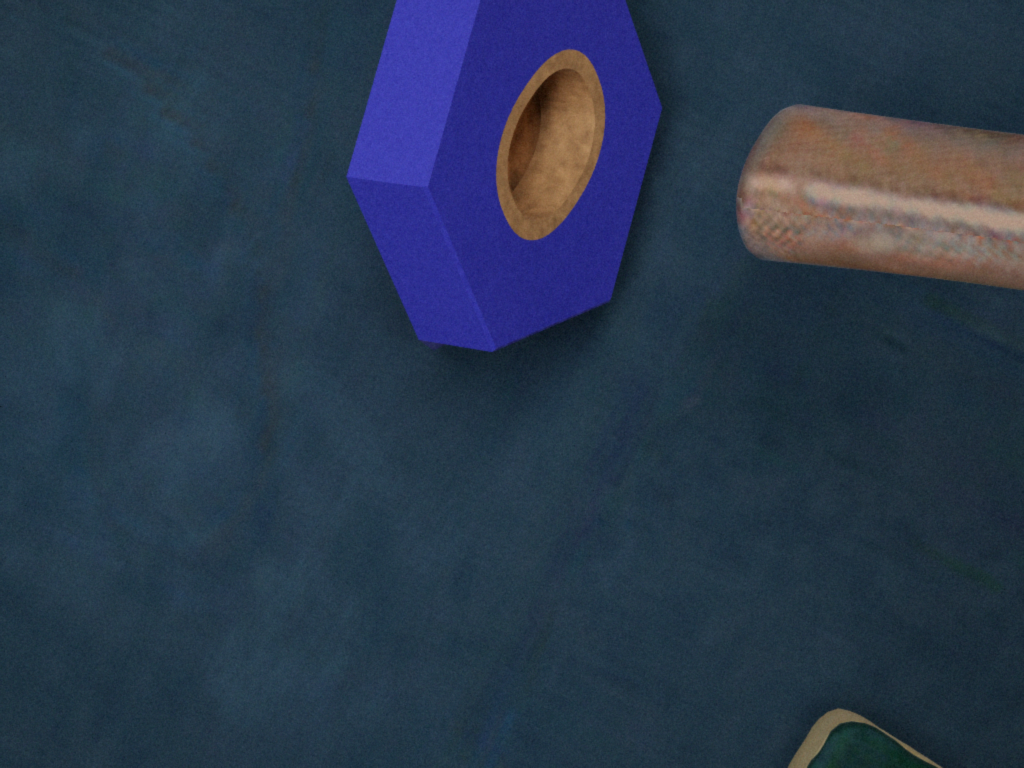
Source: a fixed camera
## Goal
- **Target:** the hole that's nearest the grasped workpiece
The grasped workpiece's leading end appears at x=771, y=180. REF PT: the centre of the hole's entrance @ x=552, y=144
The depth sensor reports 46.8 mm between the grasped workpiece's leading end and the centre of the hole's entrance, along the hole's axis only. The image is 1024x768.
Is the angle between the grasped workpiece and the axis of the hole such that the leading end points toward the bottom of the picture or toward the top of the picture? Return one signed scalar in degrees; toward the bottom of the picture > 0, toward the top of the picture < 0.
-1
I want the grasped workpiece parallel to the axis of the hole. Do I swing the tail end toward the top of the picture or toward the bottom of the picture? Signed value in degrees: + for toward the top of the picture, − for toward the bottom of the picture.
1
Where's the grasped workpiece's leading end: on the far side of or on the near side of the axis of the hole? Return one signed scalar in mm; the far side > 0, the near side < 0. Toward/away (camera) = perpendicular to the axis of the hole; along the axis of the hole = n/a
-6.1
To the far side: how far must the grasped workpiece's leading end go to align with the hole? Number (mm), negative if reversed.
6.1
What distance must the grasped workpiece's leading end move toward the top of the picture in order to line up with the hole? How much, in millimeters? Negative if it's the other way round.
1.7
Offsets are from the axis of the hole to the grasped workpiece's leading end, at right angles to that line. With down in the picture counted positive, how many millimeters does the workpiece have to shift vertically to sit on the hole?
-1.7 mm
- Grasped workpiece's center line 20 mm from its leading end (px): x=881, y=195
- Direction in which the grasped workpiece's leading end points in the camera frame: [-0.83, -0.15, 0.54]
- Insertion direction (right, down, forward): [-0.83, -0.14, 0.54]
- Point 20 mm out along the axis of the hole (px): x=650, y=156
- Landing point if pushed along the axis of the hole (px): x=531, y=152
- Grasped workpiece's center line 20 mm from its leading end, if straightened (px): x=882, y=193
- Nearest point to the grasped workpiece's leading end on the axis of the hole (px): x=790, y=172
